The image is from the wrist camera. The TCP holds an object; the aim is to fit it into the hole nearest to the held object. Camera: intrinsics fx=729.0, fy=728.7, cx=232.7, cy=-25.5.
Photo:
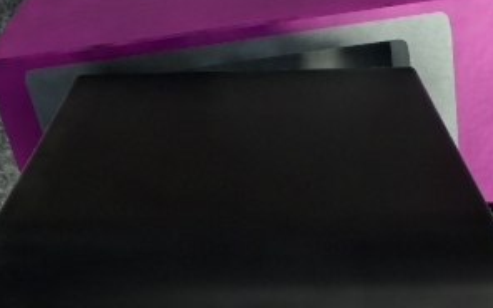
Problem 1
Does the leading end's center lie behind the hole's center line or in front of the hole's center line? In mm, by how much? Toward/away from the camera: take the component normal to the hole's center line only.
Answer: 0.8 mm behind
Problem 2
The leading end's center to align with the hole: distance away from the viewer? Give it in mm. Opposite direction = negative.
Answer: -0.8
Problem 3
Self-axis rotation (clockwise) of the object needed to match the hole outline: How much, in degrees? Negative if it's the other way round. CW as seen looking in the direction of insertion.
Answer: -7
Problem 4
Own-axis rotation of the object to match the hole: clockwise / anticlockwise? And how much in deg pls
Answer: 7° anticlockwise
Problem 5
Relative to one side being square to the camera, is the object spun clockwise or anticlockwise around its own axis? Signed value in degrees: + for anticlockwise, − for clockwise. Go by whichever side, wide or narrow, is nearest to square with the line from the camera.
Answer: 3
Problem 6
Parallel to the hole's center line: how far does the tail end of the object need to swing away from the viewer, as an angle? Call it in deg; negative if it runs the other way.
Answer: 7
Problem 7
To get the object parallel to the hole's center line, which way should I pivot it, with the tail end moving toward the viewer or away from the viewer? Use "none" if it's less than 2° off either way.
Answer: Away
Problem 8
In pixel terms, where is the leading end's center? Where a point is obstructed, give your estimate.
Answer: [248, 155]
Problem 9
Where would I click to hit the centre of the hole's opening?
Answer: [250, 141]
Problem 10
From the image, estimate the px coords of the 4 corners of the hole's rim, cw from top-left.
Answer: [67, 85], [408, 37], [422, 195], [112, 232]
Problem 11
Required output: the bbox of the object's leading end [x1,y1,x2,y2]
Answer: [75, 65, 417, 237]
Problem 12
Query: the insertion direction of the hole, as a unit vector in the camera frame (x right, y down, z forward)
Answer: [0.02, -0.39, 0.92]
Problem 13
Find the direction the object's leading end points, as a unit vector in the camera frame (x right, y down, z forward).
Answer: [0.03, -0.27, 0.96]
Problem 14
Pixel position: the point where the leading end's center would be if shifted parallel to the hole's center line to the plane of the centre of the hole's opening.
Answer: [248, 145]
